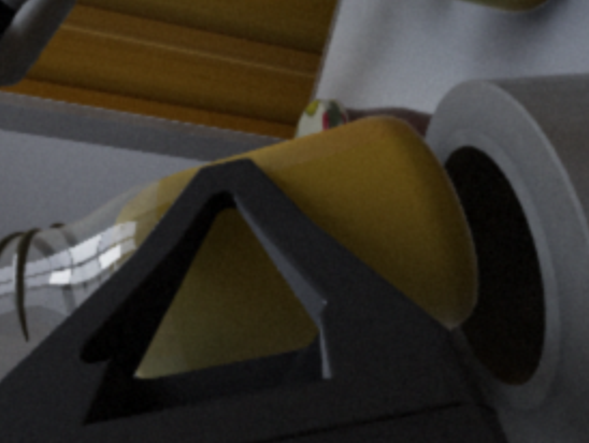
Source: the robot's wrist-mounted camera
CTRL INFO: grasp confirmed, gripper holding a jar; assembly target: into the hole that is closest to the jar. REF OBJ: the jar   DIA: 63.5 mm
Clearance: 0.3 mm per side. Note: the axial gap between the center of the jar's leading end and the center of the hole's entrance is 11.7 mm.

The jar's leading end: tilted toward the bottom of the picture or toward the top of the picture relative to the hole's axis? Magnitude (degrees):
12° up
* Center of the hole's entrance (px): (478, 256)
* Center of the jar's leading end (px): (428, 209)
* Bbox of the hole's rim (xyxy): [436, 145, 545, 385]
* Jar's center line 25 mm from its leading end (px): (349, 232)
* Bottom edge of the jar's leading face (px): (465, 308)
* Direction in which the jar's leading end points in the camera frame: [0.96, -0.27, 0.05]
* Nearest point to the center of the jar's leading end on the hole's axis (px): (438, 259)
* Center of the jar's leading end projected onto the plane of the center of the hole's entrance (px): (466, 206)
